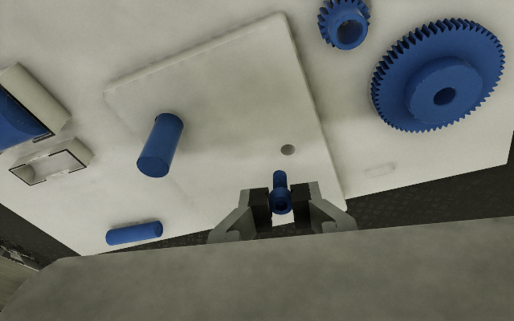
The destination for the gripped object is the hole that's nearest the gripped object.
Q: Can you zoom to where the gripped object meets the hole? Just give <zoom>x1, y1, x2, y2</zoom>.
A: <zoom>230, 120, 340, 230</zoom>
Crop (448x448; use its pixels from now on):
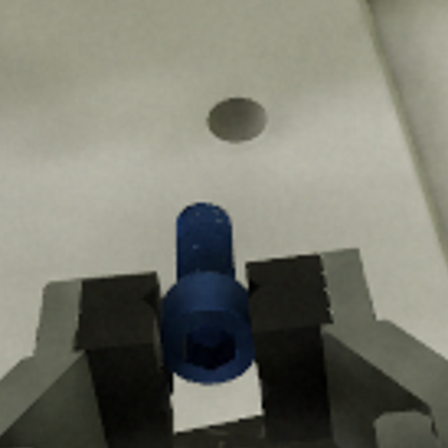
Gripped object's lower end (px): (203, 223)
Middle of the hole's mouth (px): (237, 121)
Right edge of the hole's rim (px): (267, 119)
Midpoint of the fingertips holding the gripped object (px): (207, 300)
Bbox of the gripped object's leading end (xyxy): [176, 200, 231, 246]
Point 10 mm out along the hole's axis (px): (240, 166)
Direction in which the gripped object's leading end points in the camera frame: [0.04, -0.52, 0.85]
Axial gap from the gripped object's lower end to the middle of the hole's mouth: 16.5 mm
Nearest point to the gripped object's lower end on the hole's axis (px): (242, 197)
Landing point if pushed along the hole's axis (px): (200, 146)

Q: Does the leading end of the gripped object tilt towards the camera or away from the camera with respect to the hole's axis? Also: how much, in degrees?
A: Away, 12°

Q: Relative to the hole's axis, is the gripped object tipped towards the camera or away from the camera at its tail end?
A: Towards

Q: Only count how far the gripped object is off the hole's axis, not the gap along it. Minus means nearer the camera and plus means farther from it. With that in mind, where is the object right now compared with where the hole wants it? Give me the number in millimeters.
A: +4.9 mm

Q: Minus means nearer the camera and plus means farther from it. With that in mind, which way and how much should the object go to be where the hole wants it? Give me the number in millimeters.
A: -4.9 mm

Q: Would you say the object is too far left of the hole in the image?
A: Yes

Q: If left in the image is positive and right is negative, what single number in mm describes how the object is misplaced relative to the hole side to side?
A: +5.8 mm
